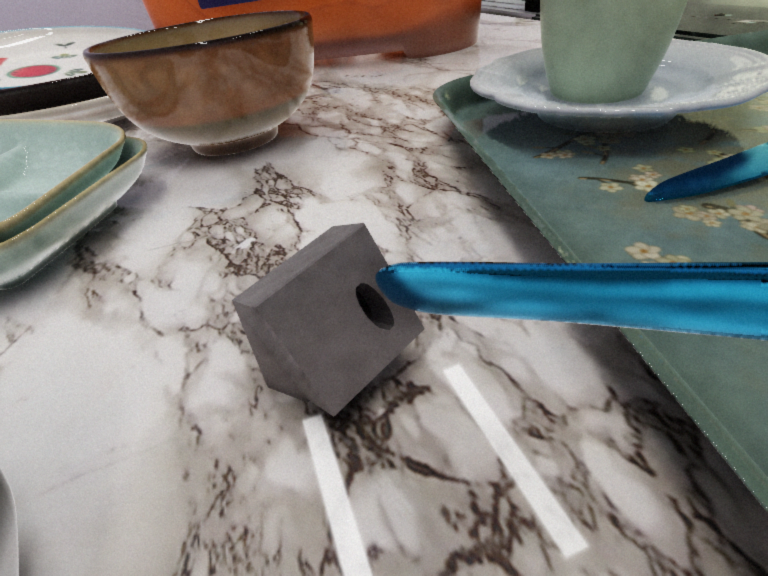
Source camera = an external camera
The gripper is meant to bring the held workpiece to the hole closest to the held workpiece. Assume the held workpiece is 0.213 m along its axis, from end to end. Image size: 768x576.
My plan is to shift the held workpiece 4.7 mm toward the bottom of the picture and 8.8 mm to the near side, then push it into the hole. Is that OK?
No. That move goes the wrong way. Move the held workpiece 4.7 mm toward the bottom of the picture and 8.8 mm to the far side. Then push it straight in.
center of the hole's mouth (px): (375, 307)
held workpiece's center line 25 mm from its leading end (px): (468, 296)
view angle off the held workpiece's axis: 33°
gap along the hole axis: 15.0 mm
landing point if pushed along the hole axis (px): (347, 283)
